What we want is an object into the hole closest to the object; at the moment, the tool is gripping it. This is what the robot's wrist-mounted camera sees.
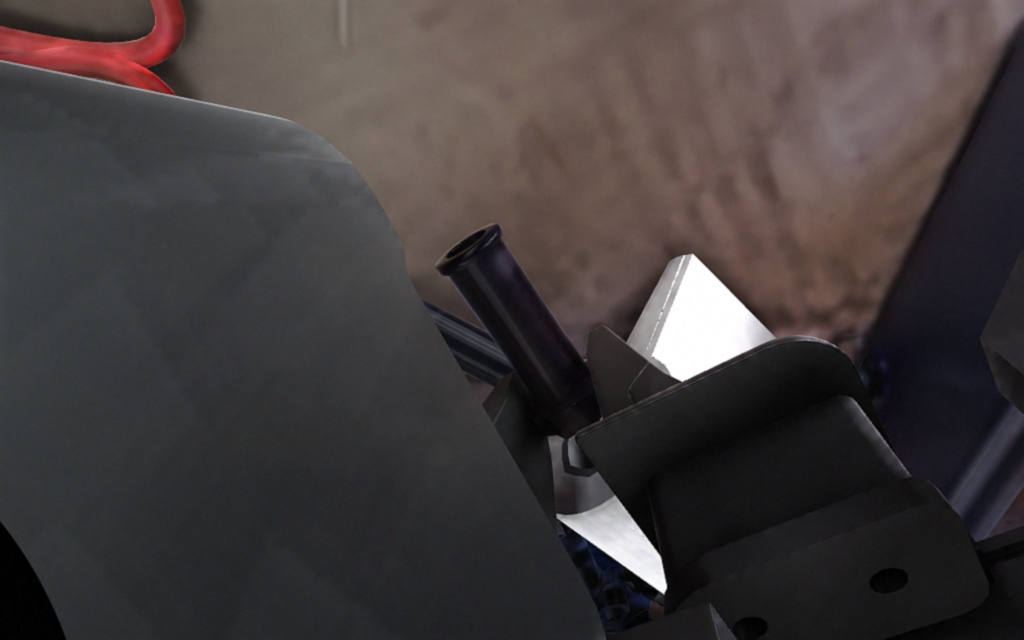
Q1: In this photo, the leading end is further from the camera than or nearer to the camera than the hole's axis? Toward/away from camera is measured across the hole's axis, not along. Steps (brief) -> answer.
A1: Leading end at (581, 410), hole at (599, 430)
Gap along the axis ≈ 9.8 mm
Pushed straight in, it lands at (610, 434)
Its miss has a component of 11.5 px nearer to the camera
Scale that way ≈ 2.35 px/mm
Offset = 11.5 / 2.35 = 4.9 mm
Final answer: Nearer
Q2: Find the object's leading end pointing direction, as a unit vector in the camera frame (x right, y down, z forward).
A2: [0.54, 0.78, 0.31]
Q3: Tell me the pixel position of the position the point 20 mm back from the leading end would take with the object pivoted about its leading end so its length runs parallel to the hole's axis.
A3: (517, 359)
